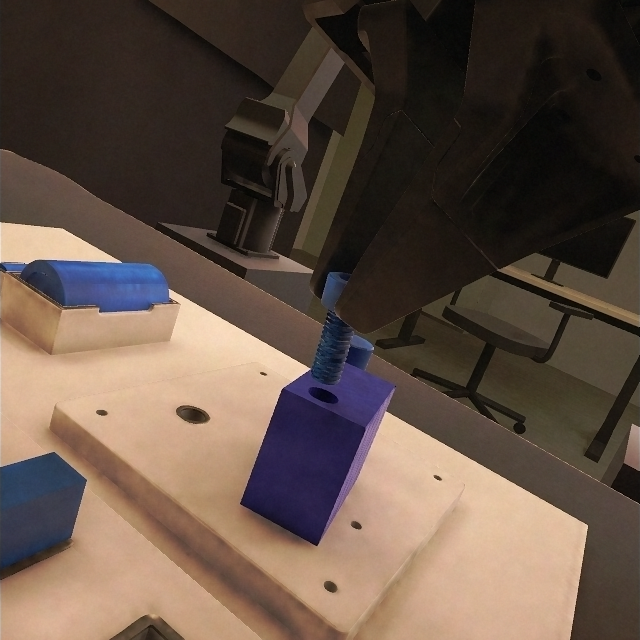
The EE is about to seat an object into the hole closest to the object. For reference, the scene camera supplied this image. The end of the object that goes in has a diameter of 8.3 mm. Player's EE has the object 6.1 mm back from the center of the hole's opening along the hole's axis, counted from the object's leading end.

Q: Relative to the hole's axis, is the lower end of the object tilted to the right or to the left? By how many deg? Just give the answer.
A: Right, 5°
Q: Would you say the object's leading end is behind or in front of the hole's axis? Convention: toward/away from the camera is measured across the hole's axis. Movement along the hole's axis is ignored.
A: In front
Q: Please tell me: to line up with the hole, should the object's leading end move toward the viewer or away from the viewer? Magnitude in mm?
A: Away, 3 mm
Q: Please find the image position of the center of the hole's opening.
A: (323, 395)
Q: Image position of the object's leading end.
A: (324, 377)
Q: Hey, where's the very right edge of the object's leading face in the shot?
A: (339, 382)
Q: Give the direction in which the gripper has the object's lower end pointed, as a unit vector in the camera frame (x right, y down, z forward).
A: [-0.25, 0.92, 0.31]
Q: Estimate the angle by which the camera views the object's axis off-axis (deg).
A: 66°
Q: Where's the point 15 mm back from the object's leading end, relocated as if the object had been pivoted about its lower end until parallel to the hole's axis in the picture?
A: (344, 327)
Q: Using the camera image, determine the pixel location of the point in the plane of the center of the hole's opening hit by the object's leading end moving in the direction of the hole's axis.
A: (317, 397)
